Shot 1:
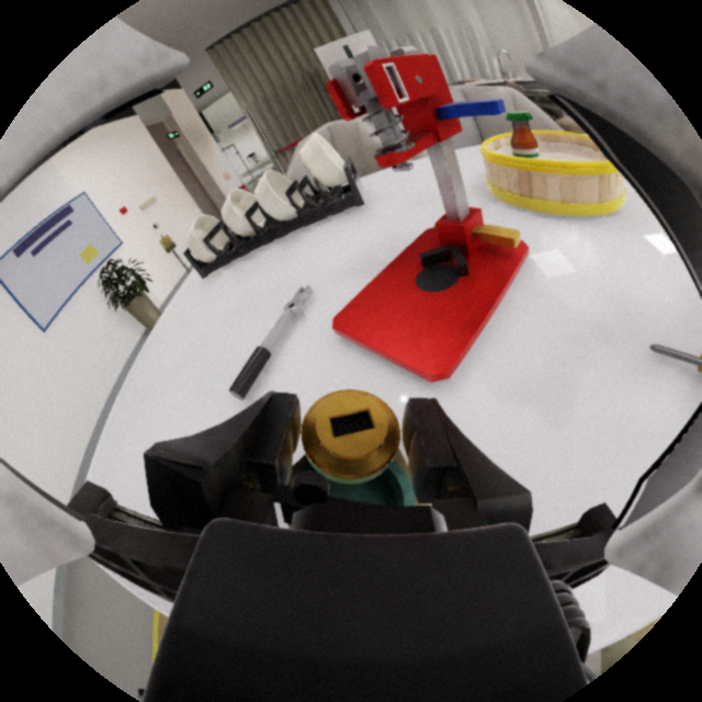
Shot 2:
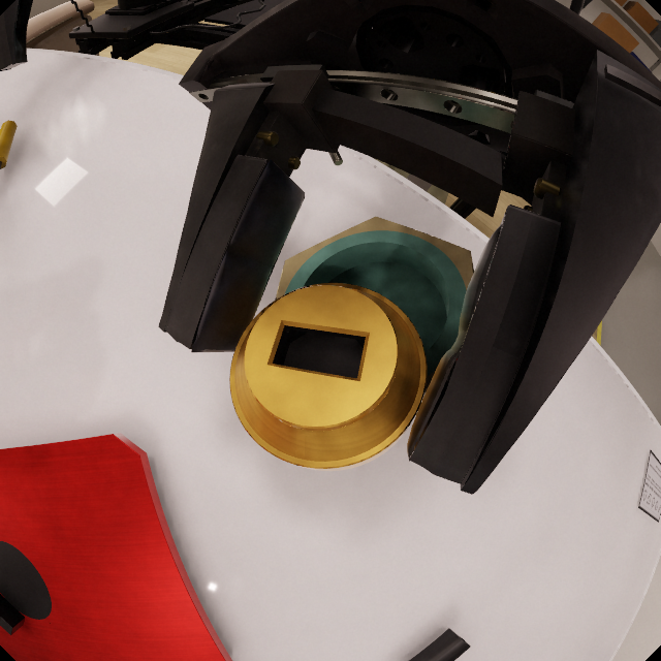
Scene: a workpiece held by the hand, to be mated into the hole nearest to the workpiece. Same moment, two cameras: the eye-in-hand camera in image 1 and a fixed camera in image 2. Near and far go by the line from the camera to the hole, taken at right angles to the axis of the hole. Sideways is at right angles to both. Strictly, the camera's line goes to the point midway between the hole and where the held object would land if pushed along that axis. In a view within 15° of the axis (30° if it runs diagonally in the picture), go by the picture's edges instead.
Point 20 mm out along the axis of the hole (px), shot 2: (357, 253)
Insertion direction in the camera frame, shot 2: [0.25, 0.45, 0.85]

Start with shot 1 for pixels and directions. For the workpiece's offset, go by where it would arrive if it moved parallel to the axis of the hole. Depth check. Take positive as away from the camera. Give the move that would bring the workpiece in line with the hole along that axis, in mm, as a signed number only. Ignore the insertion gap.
-23.8

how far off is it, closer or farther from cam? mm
farther, 23.8 mm
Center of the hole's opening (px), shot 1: (354, 499)
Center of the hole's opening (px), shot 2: (370, 299)
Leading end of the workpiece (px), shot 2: (329, 379)
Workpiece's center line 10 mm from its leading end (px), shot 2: (323, 363)

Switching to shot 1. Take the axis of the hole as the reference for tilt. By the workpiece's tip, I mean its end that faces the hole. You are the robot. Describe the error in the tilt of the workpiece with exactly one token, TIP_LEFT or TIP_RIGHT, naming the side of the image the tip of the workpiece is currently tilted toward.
TIP_RIGHT

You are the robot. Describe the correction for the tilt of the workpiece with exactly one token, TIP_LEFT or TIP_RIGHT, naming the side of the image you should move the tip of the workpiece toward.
TIP_LEFT
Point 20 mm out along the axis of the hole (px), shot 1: (363, 485)
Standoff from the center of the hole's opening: 0.0066 m
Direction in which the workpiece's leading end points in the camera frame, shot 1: [-0.04, 0.65, 0.76]
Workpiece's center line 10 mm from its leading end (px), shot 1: (351, 429)

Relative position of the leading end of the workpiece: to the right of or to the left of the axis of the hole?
Left
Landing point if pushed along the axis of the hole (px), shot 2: (336, 387)

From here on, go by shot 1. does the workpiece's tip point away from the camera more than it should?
yes

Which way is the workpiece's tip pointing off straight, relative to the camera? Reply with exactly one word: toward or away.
away
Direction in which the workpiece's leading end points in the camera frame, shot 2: [0.13, 0.48, 0.87]
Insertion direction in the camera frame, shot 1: [-0.15, 0.70, 0.70]
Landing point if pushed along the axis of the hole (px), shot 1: (348, 445)
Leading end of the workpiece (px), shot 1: (350, 439)

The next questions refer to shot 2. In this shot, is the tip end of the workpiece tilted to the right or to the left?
It's tilted to the left.

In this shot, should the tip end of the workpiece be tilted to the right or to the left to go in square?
It should be tilted to the right.
